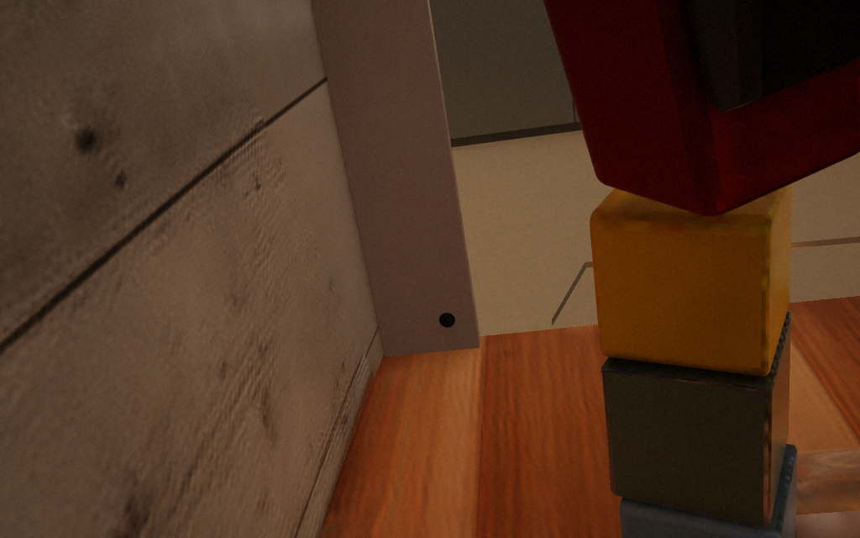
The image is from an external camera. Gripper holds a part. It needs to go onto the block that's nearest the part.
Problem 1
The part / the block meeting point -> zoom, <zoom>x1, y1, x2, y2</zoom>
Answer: <zoom>450, 0, 860, 410</zoom>
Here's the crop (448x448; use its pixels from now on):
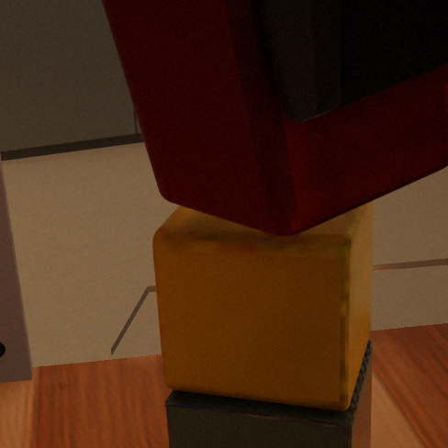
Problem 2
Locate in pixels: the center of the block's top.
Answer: (265, 204)
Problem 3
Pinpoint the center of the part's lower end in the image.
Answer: (298, 137)
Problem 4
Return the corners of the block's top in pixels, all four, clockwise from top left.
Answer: (199, 178), (375, 178), (349, 239), (149, 233)
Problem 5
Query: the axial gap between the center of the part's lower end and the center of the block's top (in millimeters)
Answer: 14.0 mm
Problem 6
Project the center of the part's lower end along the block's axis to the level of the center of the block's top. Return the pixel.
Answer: (299, 230)
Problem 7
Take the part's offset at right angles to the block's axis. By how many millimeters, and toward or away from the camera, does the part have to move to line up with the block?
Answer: 12.2 mm away from the camera.
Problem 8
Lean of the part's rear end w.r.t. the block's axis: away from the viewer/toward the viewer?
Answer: Toward
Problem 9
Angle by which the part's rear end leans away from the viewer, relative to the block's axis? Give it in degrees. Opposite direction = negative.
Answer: -21
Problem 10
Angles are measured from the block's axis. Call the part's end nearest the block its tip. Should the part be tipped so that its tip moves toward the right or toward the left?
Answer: Its tip should move toward the left.
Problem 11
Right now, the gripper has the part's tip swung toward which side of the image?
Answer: Right
